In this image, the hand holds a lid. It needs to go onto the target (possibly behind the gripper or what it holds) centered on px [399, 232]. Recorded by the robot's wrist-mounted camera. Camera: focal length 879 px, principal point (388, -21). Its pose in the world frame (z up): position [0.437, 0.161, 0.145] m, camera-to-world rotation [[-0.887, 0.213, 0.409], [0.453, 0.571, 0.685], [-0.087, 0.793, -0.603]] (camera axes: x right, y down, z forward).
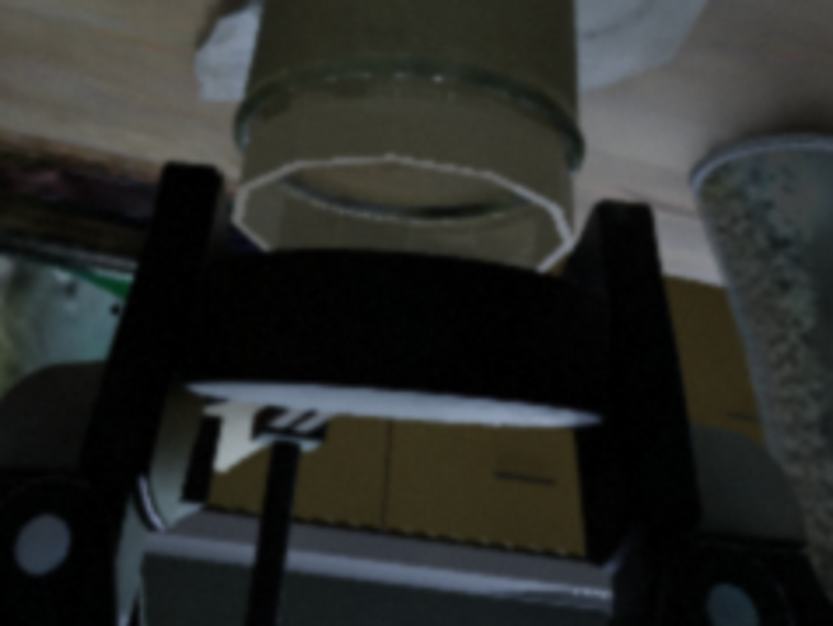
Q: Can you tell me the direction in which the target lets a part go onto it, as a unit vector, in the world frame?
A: [0.00, 0.00, -1.00]
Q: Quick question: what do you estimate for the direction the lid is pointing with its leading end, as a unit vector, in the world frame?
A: [-0.06, -0.12, -0.99]
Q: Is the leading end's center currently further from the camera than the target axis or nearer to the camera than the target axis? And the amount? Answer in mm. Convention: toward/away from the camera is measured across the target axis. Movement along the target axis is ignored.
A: 0 mm
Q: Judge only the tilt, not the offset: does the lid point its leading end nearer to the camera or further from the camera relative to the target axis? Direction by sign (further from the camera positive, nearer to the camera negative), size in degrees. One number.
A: -8
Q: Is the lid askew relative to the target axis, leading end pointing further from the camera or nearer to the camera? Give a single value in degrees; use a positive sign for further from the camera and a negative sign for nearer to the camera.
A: -8
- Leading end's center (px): (399, 290)
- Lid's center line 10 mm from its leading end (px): (393, 377)
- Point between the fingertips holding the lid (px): (403, 199)
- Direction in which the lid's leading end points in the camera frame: [0.08, -0.87, 0.49]
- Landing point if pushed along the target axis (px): (404, 233)
